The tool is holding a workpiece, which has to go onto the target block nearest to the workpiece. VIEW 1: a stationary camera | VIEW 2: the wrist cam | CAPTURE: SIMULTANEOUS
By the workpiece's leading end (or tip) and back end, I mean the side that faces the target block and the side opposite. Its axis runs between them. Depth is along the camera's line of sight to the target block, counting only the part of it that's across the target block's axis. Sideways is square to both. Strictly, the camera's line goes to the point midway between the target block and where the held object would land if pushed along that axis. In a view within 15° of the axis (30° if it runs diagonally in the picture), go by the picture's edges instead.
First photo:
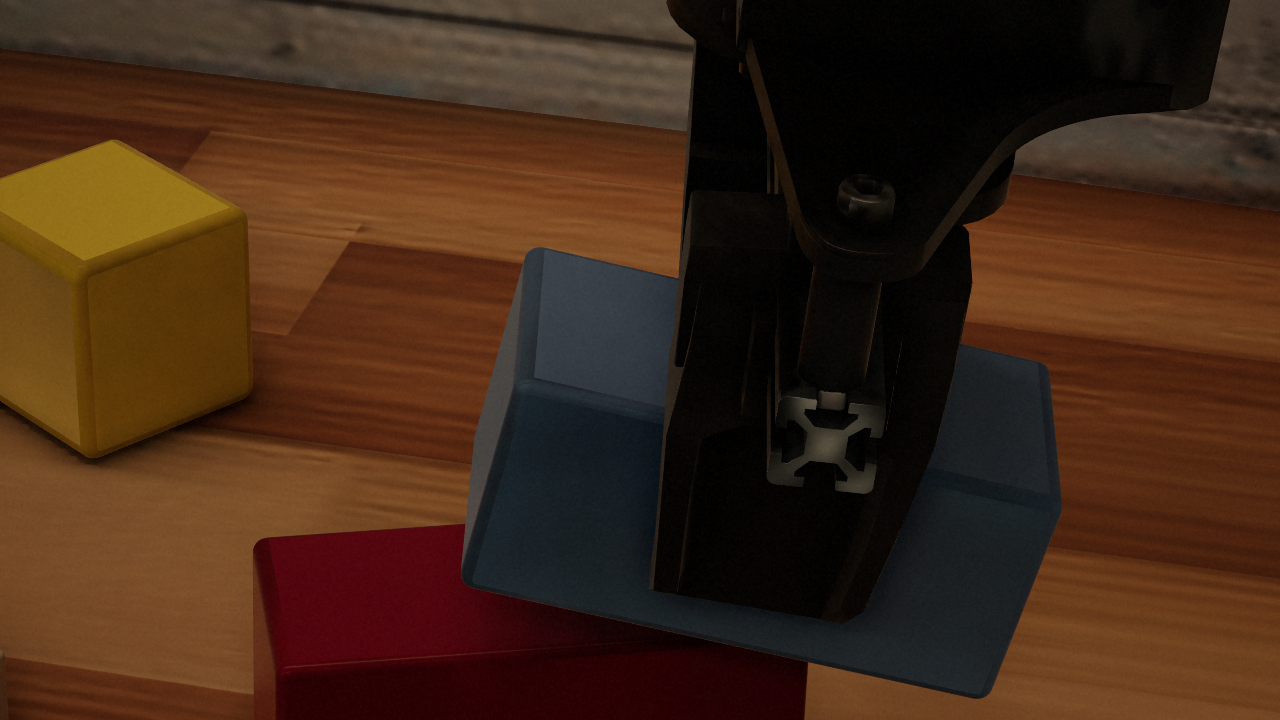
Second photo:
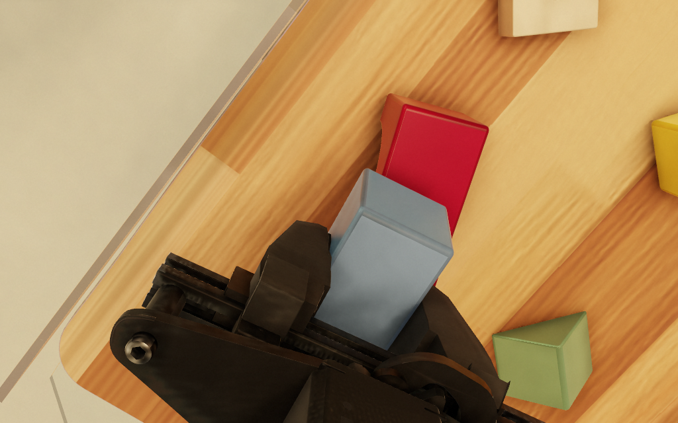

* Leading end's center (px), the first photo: [725, 572]
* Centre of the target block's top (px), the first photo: [527, 581]
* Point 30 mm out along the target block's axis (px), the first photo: [528, 350]
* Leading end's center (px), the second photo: [360, 262]
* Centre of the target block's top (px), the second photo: [419, 206]
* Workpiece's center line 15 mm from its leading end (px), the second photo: [357, 288]
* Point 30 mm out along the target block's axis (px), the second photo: [444, 236]
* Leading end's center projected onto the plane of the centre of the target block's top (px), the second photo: [356, 252]
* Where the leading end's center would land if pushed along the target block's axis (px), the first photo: [723, 640]

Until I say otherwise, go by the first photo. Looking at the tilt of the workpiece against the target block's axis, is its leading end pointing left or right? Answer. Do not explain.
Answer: Left

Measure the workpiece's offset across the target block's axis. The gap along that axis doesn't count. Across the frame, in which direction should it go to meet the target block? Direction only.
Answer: left

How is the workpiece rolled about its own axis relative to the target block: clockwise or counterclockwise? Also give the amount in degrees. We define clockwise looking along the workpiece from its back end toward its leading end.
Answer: 11° clockwise

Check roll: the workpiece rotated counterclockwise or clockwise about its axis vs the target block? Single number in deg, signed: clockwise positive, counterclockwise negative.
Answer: 11

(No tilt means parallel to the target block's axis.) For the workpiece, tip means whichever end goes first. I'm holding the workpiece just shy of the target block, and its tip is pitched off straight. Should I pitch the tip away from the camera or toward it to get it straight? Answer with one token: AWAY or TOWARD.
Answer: TOWARD

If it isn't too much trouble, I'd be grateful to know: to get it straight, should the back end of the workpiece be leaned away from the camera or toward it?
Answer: Away

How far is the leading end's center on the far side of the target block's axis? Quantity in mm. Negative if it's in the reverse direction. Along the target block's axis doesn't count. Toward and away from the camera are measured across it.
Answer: -11.6

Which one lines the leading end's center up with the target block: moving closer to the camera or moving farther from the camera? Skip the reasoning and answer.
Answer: Farther

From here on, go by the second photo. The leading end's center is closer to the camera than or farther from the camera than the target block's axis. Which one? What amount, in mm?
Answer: 3.2 mm farther

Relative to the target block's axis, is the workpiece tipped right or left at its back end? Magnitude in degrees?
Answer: 14° left

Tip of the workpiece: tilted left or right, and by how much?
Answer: Right by 14°
